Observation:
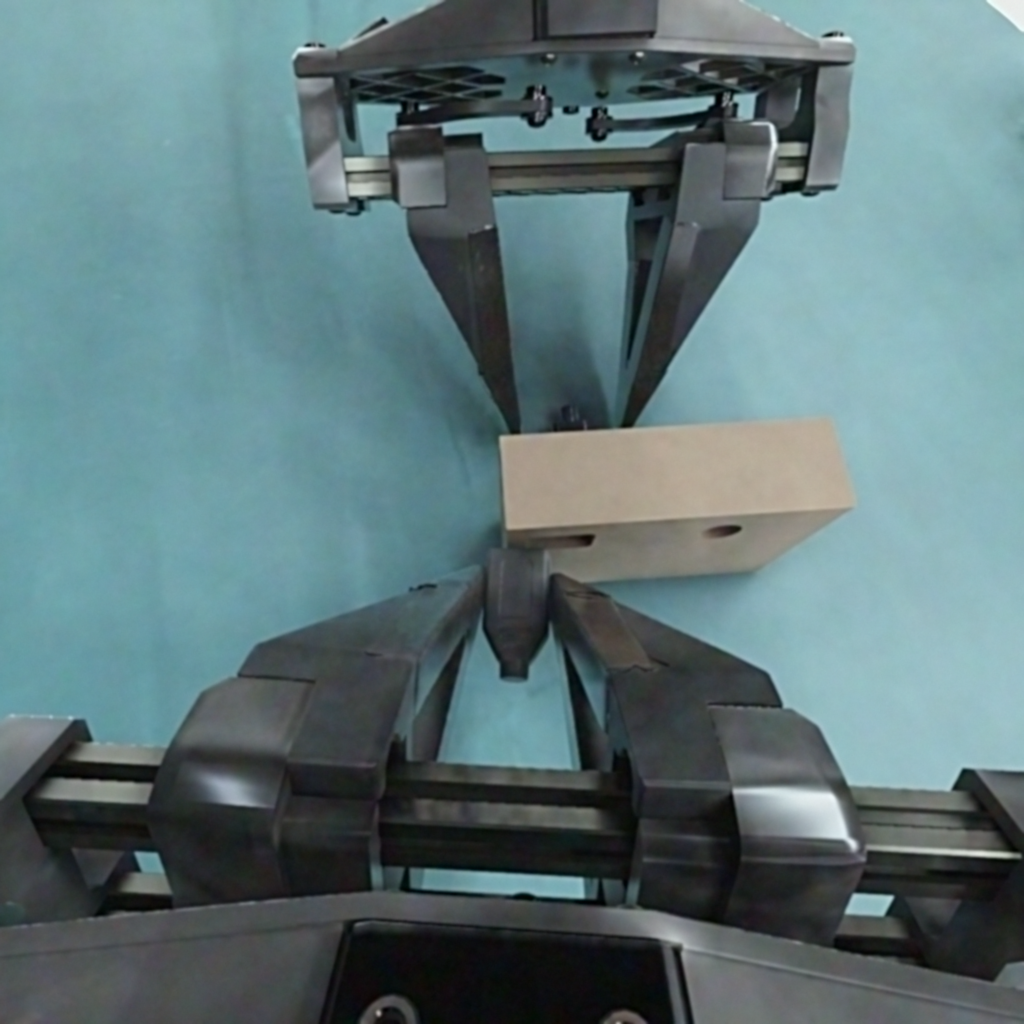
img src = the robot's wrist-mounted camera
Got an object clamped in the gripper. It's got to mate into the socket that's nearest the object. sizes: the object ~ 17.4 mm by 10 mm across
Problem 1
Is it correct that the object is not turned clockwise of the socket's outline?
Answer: Yes
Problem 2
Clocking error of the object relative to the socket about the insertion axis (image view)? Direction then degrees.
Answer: CCW 6 deg
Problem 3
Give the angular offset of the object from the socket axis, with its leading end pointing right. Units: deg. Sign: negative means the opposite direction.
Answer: 6
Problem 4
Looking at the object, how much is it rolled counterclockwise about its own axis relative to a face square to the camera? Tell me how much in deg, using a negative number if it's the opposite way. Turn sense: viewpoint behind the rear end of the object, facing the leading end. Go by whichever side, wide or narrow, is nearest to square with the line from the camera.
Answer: 6
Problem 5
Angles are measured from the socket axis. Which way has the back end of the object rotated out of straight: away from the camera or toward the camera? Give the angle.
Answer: Toward the camera, 7°
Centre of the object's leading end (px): [519, 553]
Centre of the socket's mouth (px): [559, 542]
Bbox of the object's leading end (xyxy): [486, 546, 551, 560]
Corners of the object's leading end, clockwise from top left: [486, 546], [549, 546], [551, 560], [491, 560]
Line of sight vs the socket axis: 73 degrees
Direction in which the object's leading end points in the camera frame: [0.05, -0.89, 0.46]
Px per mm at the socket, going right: 3.6
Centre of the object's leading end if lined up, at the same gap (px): [559, 547]
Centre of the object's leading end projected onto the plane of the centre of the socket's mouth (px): [519, 549]
